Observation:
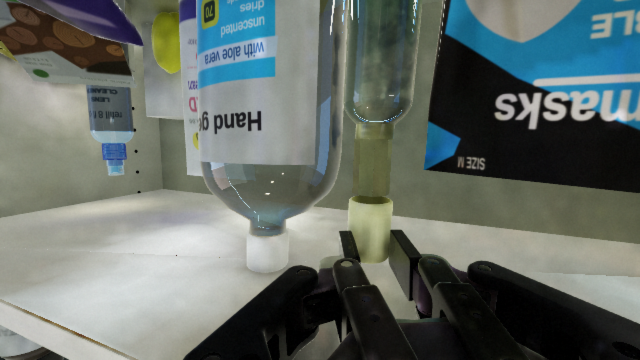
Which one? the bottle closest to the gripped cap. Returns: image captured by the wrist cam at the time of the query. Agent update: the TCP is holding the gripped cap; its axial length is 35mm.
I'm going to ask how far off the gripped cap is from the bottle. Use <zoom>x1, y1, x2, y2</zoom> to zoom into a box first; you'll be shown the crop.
<zoom>320, 150, 440, 270</zoom>
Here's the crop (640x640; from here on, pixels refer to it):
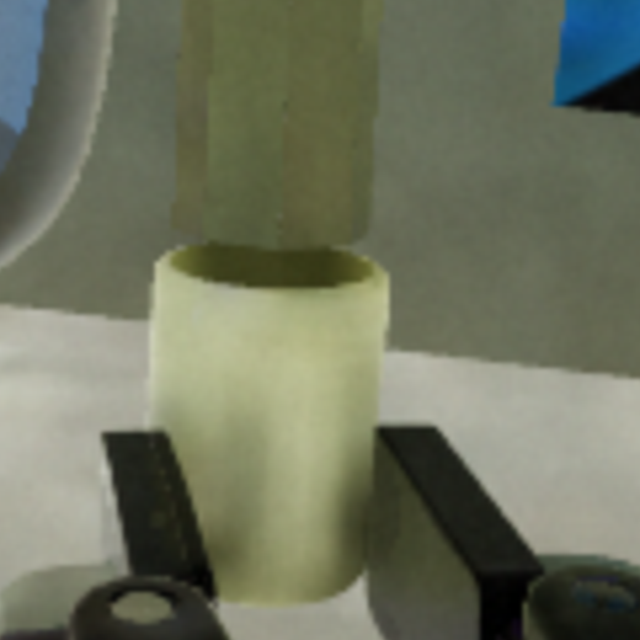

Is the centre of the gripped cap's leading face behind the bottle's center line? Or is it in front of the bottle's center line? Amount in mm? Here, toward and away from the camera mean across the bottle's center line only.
Can't tell exactly from this view: probably between 4 mm in front and 10 mm behind. I'd look again from closer, or from another side.

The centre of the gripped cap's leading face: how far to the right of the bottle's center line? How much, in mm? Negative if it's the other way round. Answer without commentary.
0

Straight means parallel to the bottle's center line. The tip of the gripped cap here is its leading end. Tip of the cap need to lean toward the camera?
No

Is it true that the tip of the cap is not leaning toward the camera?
No
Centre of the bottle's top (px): [270, 230]
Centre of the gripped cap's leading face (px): [271, 262]
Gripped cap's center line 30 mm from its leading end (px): [260, 524]
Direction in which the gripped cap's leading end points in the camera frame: [0.01, -0.98, -0.18]
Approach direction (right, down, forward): [0.02, -0.99, -0.14]
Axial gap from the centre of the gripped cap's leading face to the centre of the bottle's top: 3 mm
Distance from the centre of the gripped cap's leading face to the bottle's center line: 0 mm
